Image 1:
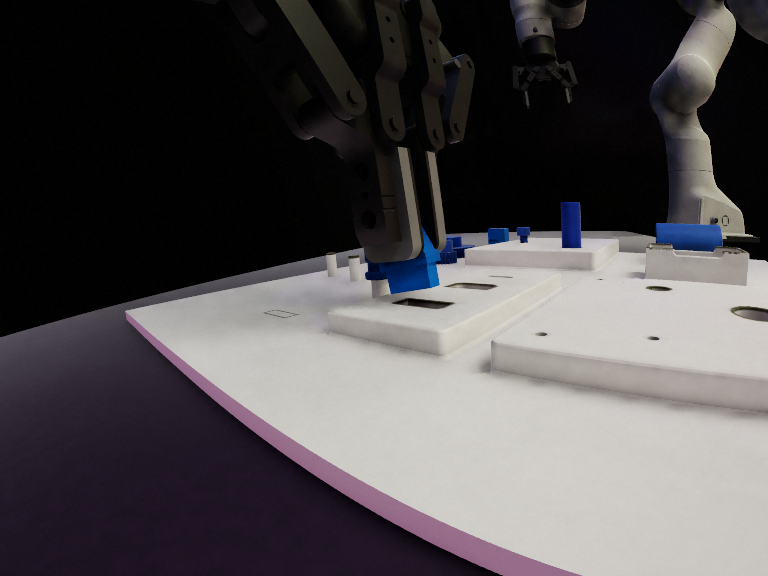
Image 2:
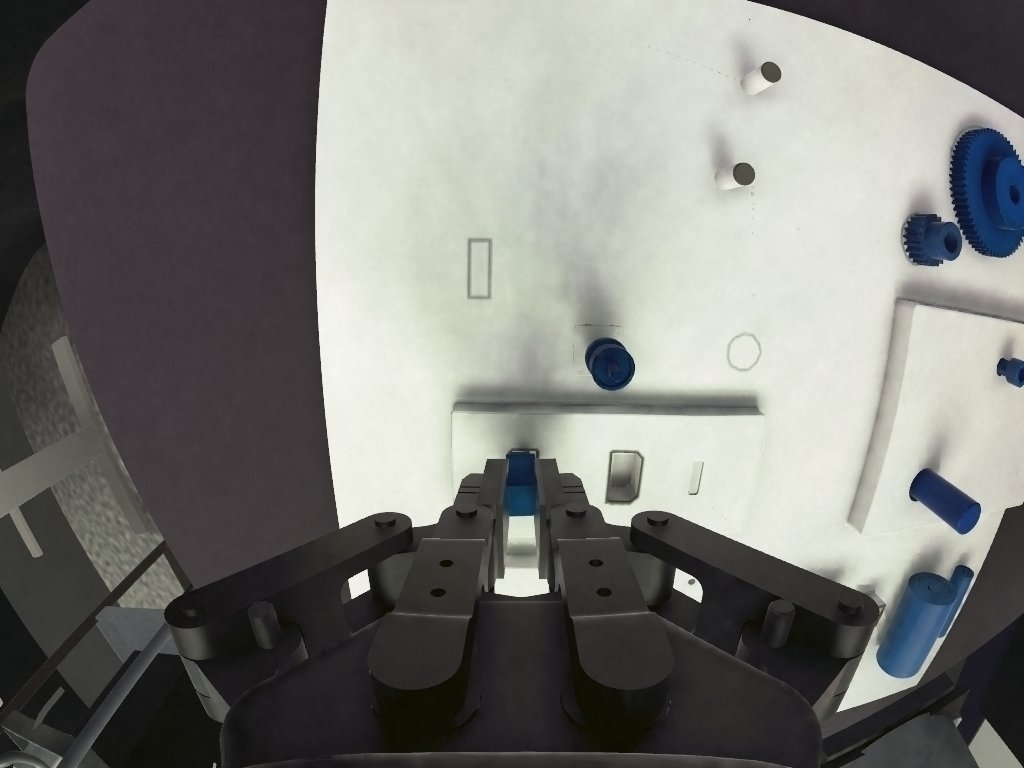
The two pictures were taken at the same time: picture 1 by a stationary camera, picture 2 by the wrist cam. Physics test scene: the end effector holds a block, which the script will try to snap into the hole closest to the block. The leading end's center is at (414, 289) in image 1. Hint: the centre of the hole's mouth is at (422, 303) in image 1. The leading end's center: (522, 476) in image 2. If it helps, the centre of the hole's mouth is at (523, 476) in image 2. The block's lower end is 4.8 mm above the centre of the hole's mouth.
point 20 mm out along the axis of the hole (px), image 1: (419, 248)
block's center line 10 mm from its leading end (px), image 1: (409, 263)
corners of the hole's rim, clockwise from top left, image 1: (393, 303), (407, 298), (452, 303), (438, 308)
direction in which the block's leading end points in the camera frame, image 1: [0.20, 0.98, 0.05]
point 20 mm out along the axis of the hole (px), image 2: (524, 504)
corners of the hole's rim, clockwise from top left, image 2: (511, 450), (536, 451), (534, 501), (510, 501)
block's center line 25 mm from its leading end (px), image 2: (523, 499)
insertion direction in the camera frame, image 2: [0.01, -0.28, 0.96]
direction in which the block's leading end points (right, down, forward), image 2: [0.01, -0.10, 0.99]
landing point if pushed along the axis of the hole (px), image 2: (522, 470)
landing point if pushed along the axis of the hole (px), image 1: (415, 302)
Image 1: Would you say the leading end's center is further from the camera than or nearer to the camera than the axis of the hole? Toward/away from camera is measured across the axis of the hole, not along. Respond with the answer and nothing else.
further
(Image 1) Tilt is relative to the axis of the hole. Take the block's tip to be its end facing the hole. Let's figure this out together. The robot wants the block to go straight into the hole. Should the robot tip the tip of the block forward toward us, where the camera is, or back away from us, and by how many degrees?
Back away from us, 6 degrees.
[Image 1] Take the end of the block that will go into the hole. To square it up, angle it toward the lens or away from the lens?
Away from the lens
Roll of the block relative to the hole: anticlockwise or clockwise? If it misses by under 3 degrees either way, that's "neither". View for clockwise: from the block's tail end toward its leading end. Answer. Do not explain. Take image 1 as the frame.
anticlockwise
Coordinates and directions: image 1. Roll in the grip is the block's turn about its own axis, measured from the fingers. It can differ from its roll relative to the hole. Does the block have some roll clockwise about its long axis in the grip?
no
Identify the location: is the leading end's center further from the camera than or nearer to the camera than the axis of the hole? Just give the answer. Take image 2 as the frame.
nearer
